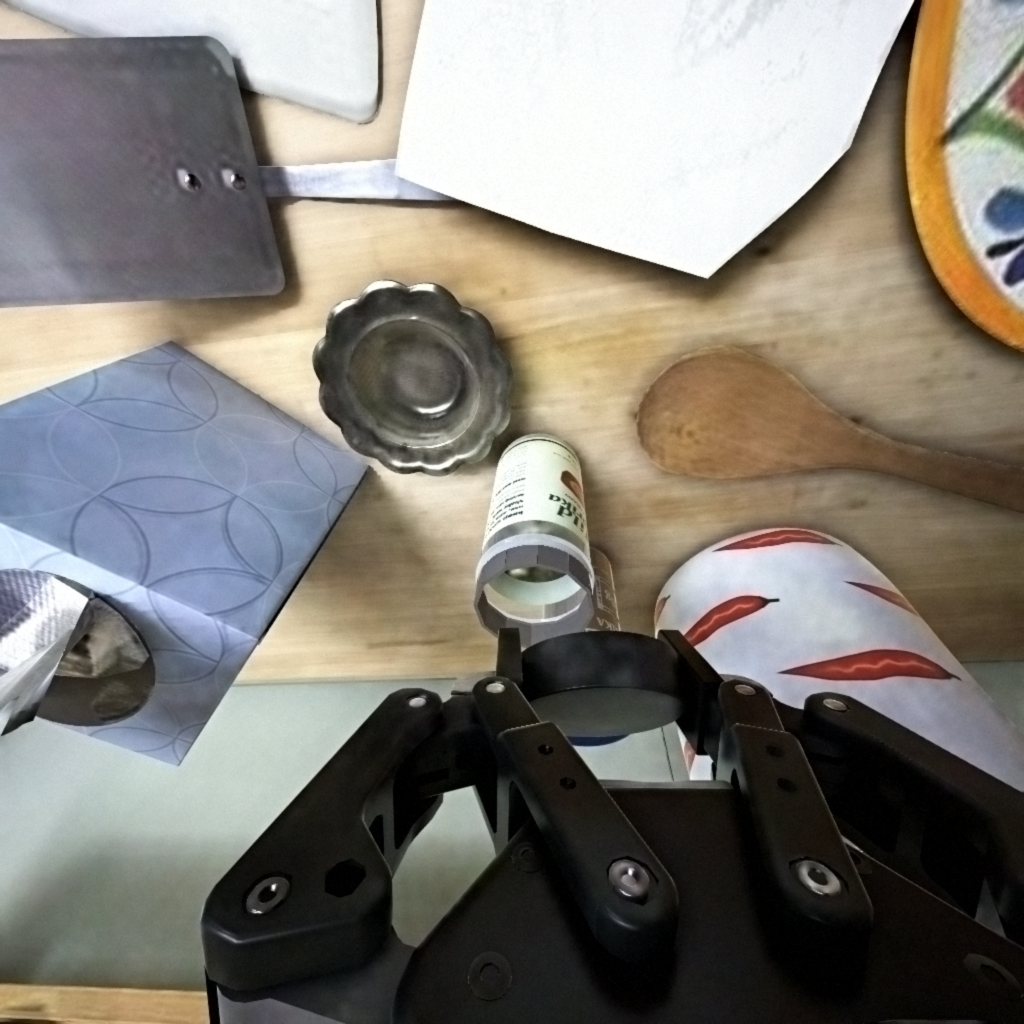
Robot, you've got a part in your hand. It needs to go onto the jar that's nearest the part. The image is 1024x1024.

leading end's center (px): (593, 665)
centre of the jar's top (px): (533, 609)
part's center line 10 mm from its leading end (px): (597, 697)
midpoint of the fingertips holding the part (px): (584, 651)
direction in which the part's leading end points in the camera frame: [0.00, -0.78, 0.63]
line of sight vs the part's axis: 69.2°
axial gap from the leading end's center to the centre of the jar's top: 27.8 mm
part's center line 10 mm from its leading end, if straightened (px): (596, 692)
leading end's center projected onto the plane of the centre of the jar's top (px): (587, 601)
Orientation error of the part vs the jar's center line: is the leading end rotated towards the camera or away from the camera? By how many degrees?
16.7° towards
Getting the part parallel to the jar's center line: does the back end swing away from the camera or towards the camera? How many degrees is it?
16.7° towards
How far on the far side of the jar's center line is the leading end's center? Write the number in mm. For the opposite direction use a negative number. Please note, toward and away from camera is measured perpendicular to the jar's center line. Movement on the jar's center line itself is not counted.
-3.5
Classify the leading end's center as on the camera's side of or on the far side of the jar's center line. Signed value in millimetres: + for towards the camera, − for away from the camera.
+3.5
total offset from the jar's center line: 20.3 mm
